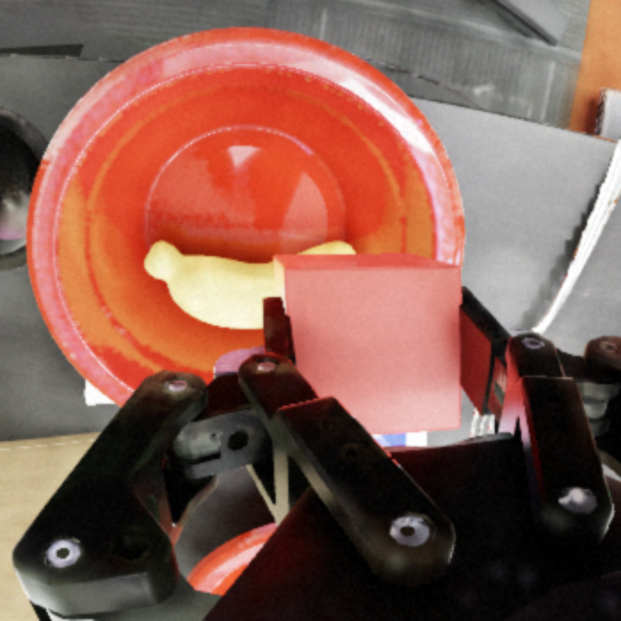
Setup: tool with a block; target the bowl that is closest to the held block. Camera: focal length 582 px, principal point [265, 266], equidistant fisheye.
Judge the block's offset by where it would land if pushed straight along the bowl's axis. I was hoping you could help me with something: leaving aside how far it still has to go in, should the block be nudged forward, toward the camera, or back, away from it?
forward
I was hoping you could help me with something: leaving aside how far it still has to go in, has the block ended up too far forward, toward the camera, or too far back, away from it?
back
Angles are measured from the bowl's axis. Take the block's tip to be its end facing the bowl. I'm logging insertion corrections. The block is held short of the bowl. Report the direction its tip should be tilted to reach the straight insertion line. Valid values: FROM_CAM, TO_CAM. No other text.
TO_CAM
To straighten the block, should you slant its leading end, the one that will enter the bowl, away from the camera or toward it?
toward
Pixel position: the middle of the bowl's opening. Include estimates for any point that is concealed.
[246, 268]
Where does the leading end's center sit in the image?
[346, 321]
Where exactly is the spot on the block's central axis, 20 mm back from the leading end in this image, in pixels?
[357, 334]
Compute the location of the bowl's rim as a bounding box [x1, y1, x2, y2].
[58, 70, 432, 423]
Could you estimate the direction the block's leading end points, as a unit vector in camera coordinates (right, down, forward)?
[-0.03, -0.11, 0.99]
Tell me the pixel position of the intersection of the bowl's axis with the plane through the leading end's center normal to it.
[248, 300]
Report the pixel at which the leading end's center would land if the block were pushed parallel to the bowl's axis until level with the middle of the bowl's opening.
[333, 287]
